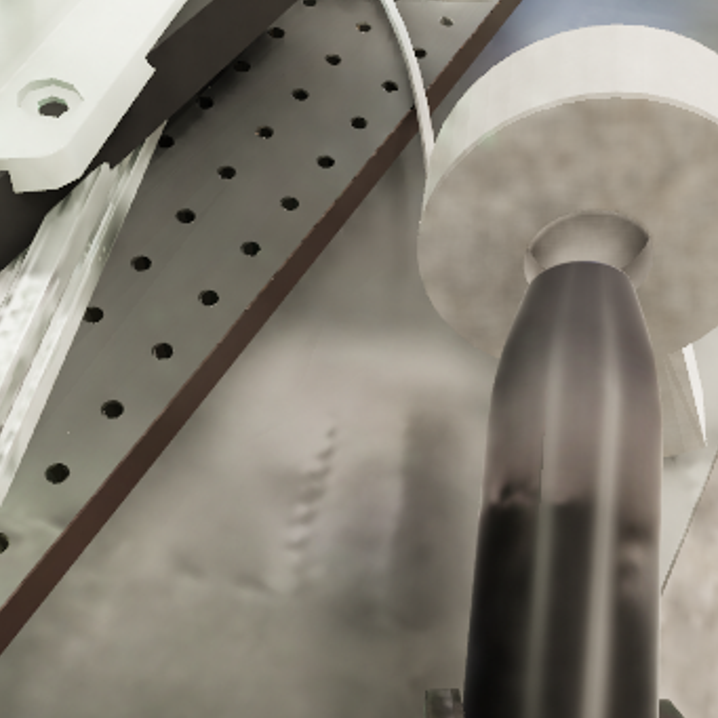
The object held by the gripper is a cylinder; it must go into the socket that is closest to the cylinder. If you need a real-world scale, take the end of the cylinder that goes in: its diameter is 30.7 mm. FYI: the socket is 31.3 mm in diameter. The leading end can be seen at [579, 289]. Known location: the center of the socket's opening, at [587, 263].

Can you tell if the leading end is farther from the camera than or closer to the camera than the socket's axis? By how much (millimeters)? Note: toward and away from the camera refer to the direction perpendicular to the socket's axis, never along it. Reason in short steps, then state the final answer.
Leading end at [579, 289], socket at [587, 263]
Gap along the axis ≈ 11.5 mm
Pushed straight in, it lands at [579, 254]
Its miss has a component of 9.2 px closer to the camera
Scale that way ≈ 3.2 px/mm
Offset = 9.2 / 3.2 = 2.9 mm
So: 2.9 mm closer
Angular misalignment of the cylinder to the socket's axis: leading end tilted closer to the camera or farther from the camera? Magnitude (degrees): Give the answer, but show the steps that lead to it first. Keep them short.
Leading end at [579, 289]
50 mm back along its center line: [568, 485]
If it were straight, that would be at [575, 466]
The difference has a component of 22.3 px farther from the camera
At about 2.48 px/mm, that's 22.3 / 2.48 = 9.0 mm
Its rear end leans asin(9.0 / 50) = 10° that way, so its leading end points closer to the camera
So: 10° closer
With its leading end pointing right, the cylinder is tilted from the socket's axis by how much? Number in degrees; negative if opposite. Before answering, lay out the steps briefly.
Leading end at [579, 289]
50 mm back along its center line: [568, 485]
If it were straight, that would be at [575, 466]
The difference has a component of 6.3 px left
At about 4.73 px/mm, that's 6.3 / 4.73 = 1.3 mm
Its rear end leans asin(1.3 / 50) = 1° that way, so its leading end points right
So: 1
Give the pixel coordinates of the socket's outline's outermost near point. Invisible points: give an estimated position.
[588, 209]
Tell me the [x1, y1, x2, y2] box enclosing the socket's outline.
[523, 209, 653, 309]
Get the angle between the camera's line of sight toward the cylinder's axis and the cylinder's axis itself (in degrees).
55
